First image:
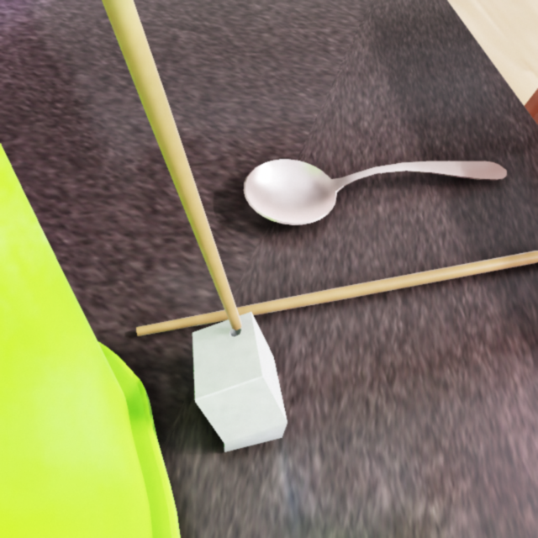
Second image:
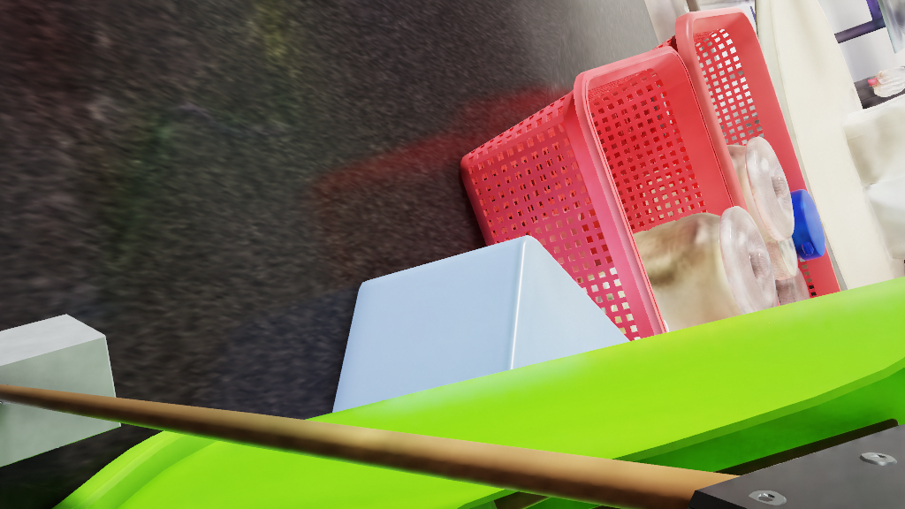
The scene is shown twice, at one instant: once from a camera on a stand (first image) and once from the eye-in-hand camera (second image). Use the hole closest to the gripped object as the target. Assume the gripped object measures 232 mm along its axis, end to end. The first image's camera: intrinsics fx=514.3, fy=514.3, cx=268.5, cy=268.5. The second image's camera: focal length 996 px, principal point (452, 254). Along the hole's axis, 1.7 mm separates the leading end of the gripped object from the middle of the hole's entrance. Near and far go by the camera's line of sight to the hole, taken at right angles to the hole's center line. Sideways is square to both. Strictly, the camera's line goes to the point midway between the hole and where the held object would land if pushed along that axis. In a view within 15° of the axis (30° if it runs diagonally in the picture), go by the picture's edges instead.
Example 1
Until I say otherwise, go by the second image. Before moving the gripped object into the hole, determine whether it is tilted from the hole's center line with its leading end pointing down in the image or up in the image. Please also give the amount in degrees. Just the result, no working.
Down, 8°

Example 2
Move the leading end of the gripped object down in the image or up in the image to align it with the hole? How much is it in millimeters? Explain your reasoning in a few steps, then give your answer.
Leading end at (2, 392), hole at (6, 394)
Gap along the axis ≈ 1.7 mm
Pushed straight in, it lands at (0, 390)
Its miss has a component of 4.9 px up in the image
Scale that way ≈ 3.59 px/mm
Offset = 4.9 / 3.59 = 1.4 mm
Final answer: Down, 1.4 mm

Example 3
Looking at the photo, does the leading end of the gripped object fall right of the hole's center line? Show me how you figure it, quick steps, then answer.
Leading end at (2, 392), hole at (6, 394)
Gap along the axis ≈ 1.7 mm
Pushed straight in, it lands at (0, 390)
Its miss has a component of 5.7 px left
Scale that way ≈ 4.02 px/mm
Offset = 5.7 / 4.02 = 1.4 mm
Final answer: No
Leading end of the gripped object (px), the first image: (236, 325)
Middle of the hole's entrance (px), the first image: (235, 331)
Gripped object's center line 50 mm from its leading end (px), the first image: (207, 245)
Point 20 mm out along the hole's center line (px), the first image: (217, 298)
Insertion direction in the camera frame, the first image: [0.32, 0.73, 0.60]
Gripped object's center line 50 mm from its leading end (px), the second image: (105, 407)
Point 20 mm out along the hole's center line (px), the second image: (31, 414)
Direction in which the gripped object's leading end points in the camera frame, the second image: [-0.77, 0.02, 0.64]
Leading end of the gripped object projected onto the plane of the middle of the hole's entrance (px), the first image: (238, 328)

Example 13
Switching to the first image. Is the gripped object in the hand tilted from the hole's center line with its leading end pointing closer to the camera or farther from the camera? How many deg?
Farther, 13°

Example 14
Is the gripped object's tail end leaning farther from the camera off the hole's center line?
No
